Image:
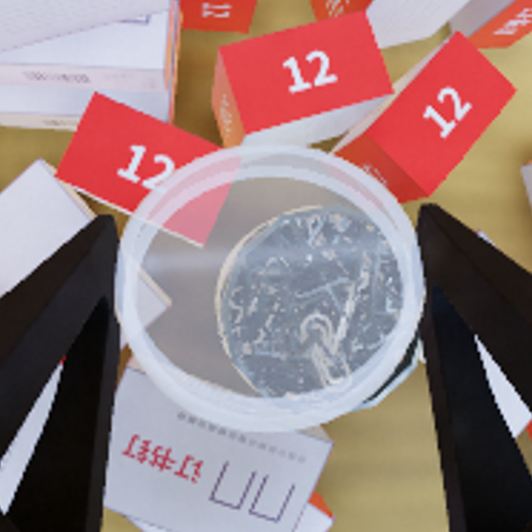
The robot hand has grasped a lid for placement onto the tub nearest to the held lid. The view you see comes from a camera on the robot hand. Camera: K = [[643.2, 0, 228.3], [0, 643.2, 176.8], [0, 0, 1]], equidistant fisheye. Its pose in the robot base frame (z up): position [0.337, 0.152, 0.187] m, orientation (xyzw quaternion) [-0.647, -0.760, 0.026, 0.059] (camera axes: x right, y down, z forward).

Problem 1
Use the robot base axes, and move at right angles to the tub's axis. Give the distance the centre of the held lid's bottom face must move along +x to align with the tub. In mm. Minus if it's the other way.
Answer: +4.9
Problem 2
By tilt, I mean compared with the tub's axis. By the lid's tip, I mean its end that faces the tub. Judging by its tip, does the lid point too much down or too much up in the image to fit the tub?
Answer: down
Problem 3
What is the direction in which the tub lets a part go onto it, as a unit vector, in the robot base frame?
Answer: [0.00, 0.00, -1.00]
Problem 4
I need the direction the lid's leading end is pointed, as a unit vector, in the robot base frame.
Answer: [0.47, 0.18, -0.87]
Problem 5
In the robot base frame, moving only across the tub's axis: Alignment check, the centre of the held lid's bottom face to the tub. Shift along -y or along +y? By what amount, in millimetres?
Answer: +y, 18.0 mm
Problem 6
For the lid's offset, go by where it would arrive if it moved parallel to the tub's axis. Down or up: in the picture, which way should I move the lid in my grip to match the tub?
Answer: down
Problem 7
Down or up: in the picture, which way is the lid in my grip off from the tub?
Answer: up
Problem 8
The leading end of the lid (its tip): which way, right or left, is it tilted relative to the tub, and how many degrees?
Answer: Right, 6°
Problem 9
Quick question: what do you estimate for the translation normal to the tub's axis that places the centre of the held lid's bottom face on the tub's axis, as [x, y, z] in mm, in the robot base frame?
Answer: [4.9, 18.0, 0.0]
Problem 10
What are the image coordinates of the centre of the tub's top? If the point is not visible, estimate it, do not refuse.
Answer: [330, 312]
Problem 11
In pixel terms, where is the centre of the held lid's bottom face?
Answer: [269, 285]
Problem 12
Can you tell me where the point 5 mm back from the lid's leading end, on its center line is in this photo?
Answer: [269, 273]
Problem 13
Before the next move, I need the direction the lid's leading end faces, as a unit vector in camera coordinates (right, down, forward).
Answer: [0.06, 0.59, 0.81]
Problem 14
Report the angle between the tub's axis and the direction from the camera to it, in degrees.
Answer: 13°
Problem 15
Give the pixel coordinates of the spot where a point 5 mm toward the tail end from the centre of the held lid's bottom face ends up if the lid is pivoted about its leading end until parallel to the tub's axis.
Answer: [272, 287]
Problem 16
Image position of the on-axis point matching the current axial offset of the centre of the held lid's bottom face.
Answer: [357, 324]
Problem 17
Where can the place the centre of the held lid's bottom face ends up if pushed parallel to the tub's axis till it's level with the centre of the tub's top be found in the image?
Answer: [256, 280]
